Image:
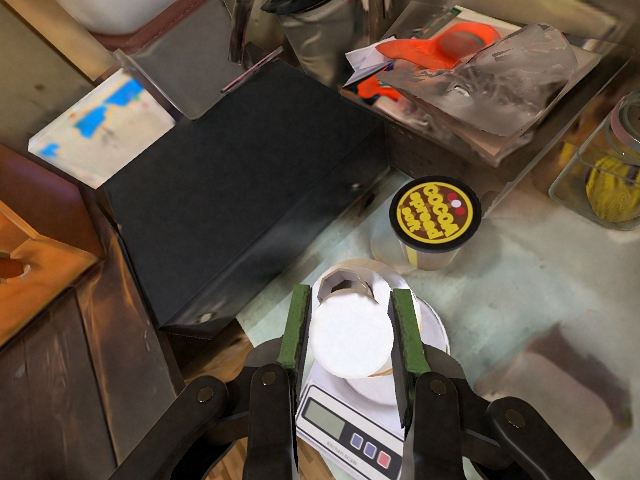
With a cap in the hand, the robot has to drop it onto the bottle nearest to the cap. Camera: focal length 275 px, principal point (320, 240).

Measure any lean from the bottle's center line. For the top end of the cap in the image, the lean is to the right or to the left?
right
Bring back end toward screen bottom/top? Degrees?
Toward screen top, 20.7°
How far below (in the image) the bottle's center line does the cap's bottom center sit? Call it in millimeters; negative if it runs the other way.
17.4
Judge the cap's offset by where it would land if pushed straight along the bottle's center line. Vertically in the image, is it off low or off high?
Low
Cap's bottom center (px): (349, 324)
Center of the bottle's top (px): (342, 292)
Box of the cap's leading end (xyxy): [313, 288, 386, 361]
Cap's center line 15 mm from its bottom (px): (350, 333)
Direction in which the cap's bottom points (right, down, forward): [0.09, 0.08, 0.99]
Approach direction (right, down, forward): [0.29, 0.41, 0.86]
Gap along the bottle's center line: 8.3 mm
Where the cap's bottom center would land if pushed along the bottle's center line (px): (353, 327)
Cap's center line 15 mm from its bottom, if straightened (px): (342, 319)
